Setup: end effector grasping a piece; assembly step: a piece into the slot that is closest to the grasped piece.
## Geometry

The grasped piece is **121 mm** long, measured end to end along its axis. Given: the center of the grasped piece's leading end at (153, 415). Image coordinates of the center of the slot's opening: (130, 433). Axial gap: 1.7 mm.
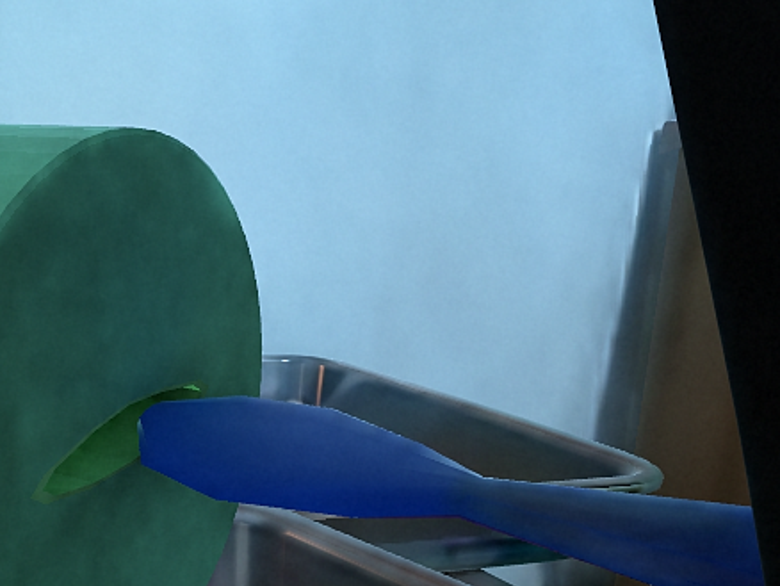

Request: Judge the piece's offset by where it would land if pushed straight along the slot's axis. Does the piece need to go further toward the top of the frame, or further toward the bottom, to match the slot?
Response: Further toward the bottom
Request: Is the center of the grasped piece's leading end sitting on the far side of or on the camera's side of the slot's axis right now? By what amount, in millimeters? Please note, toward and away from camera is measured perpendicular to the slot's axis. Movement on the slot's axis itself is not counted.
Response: Far side, 2.1 mm
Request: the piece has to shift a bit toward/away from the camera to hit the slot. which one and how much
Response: toward, 2.1 mm
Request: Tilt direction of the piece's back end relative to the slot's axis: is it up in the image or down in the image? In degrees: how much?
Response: Down, 2.1 degrees
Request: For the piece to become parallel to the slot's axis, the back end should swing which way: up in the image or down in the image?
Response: Up
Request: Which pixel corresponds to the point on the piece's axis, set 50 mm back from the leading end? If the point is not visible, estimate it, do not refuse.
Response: (534, 510)
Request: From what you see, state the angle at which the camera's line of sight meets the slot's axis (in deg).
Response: 58.5 degrees
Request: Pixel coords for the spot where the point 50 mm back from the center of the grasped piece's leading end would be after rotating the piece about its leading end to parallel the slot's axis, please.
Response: (536, 493)
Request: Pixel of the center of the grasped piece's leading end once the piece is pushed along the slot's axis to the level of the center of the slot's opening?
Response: (142, 413)
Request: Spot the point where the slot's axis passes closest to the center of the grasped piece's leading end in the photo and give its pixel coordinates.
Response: (141, 435)
